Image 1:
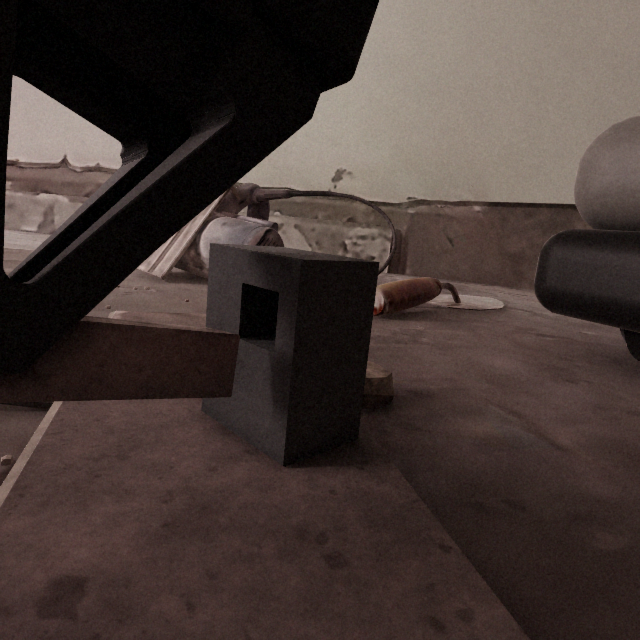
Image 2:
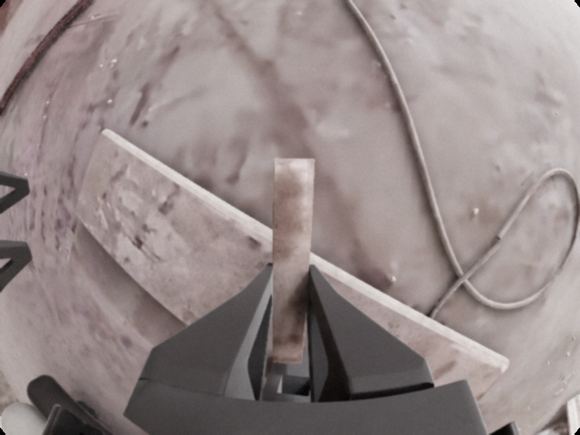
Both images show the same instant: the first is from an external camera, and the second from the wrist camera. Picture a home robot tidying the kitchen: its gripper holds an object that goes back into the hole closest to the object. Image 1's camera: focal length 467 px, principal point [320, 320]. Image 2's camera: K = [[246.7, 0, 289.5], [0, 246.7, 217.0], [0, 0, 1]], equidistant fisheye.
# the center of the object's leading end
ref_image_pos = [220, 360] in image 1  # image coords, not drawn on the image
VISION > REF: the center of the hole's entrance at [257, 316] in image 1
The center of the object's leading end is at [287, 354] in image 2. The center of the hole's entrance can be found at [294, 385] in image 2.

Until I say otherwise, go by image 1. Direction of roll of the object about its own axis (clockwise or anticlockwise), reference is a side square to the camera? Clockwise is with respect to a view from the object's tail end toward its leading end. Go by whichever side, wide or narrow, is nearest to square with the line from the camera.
clockwise

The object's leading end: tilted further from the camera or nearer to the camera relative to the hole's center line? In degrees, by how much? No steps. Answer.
2° further

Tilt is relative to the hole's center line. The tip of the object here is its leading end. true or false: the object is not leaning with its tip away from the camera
false

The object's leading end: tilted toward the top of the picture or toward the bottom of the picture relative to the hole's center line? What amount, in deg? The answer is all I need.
9° down

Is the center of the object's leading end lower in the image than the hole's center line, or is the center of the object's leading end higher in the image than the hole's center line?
lower

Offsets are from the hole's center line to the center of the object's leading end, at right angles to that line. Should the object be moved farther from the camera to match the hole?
Yes

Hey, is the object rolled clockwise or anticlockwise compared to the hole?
anticlockwise

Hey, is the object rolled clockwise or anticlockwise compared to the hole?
anticlockwise
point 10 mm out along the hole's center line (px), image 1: [227, 318]
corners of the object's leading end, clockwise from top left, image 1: [208, 327], [242, 335], [233, 397], [200, 384]
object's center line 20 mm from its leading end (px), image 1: [144, 357]
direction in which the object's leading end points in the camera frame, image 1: [0.71, 0.10, 0.70]
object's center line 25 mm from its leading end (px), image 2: [289, 321]
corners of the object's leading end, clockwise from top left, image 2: [275, 345], [301, 346], [301, 364], [272, 362]
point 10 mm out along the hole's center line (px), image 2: [295, 372]
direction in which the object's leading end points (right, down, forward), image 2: [-0.03, 0.97, 0.23]
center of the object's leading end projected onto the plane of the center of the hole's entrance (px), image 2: [286, 374]
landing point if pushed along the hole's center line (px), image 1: [267, 353]

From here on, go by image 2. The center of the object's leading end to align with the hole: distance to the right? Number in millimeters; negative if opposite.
4.9

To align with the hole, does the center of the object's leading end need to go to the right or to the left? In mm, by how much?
4.9 mm right
